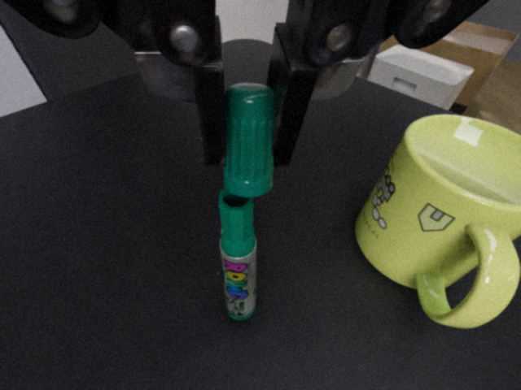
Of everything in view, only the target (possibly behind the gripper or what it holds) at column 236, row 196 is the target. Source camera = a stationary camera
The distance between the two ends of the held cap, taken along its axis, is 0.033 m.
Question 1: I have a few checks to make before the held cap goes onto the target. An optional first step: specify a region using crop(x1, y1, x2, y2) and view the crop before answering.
crop(120, 40, 310, 230)
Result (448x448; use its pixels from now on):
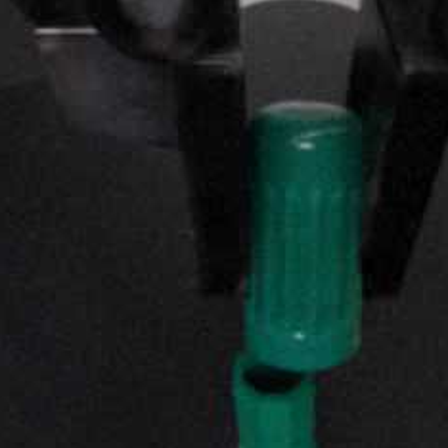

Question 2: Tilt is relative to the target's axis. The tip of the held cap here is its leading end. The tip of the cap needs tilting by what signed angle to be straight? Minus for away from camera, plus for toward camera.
-15°

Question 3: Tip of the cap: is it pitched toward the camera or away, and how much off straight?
Toward, 15°

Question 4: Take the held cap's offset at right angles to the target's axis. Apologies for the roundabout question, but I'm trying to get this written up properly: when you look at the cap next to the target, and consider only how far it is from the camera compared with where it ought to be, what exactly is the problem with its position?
It's too far from the camera

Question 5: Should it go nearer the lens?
Yes
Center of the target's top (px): (274, 369)
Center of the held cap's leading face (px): (303, 340)
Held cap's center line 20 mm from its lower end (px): (306, 212)
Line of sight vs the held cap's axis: 58°
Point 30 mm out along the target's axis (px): (266, 200)
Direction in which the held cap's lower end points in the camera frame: [-0.05, 0.83, 0.56]
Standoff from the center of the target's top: 3 mm
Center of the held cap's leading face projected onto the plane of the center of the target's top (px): (303, 354)
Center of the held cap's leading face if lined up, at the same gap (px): (273, 355)
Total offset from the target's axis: 5 mm
